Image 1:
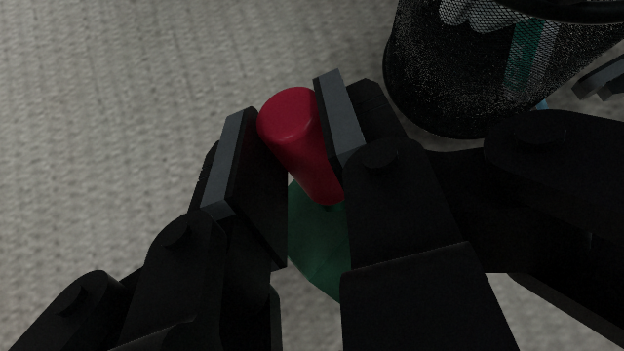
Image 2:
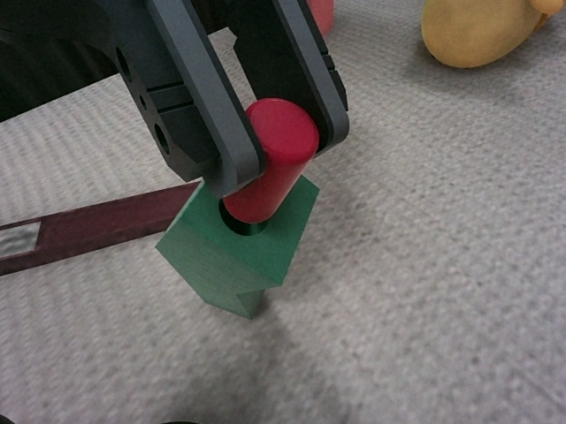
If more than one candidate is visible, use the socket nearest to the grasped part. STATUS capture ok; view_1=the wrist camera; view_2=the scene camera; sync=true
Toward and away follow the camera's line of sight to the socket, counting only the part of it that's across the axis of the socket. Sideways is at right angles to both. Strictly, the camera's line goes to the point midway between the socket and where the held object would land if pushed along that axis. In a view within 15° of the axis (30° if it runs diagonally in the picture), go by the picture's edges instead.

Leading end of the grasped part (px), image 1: [332, 182]
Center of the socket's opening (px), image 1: [339, 187]
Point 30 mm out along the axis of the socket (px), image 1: [285, 126]
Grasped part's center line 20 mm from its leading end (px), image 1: [308, 145]
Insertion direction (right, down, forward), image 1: [0.55, 0.59, 0.60]
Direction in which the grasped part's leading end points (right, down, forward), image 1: [0.38, 0.51, 0.78]
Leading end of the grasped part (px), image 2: [249, 199]
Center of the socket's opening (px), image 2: [245, 208]
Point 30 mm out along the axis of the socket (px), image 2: [297, 171]
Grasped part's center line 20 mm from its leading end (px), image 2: [266, 164]
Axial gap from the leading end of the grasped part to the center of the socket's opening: 5.2 mm
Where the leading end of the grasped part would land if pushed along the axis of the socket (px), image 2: [242, 204]
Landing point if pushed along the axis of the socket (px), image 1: [341, 191]
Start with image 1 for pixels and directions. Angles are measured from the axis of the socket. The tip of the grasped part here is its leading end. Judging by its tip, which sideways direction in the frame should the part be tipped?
Right
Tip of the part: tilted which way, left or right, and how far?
5° to the left
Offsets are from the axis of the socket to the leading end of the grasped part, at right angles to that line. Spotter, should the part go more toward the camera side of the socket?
No
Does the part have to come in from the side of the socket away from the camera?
No
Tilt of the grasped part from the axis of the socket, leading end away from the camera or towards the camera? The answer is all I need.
Away
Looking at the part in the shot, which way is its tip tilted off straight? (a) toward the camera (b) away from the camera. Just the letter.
b
